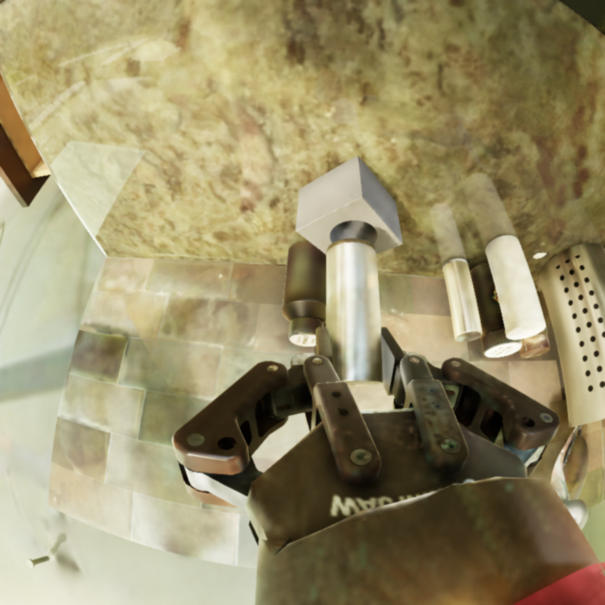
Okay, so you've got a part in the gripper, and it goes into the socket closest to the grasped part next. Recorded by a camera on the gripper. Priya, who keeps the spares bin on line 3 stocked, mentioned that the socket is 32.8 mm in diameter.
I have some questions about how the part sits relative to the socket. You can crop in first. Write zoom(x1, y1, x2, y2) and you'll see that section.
zoom(220, 170, 540, 490)
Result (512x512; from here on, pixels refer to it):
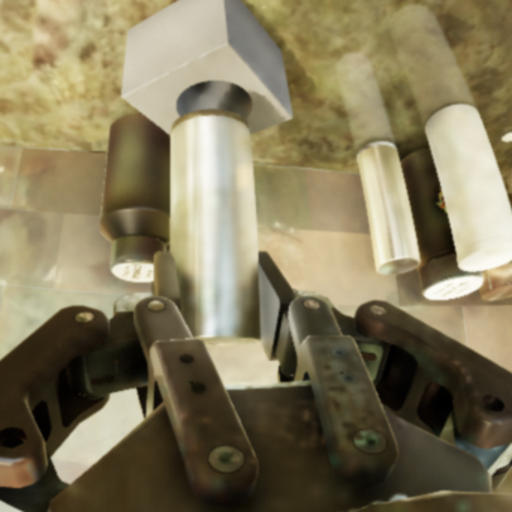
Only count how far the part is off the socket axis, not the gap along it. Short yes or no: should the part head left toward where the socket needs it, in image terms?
No
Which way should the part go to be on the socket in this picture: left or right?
right
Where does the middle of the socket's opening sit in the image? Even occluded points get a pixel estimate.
(214, 106)
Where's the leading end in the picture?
(210, 130)
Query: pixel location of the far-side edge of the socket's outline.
(215, 129)
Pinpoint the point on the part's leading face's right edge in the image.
(250, 129)
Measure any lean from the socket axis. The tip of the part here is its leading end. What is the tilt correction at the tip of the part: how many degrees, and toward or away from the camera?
7° away from the camera
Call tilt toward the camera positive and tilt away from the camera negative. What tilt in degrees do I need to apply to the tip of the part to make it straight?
-7°
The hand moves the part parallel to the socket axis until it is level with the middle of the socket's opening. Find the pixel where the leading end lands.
(208, 90)
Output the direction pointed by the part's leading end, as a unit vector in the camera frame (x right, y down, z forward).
[0.03, -0.93, 0.36]
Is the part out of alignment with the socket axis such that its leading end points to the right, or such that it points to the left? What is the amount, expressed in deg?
Left, 1°
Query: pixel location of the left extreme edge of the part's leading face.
(170, 132)
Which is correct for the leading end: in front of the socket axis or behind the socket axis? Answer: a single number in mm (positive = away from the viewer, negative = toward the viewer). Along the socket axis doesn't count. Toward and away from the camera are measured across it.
-10
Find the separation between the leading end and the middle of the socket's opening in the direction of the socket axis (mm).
21 mm
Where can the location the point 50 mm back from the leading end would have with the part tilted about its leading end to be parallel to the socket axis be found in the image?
(212, 251)
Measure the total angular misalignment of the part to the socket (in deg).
7°
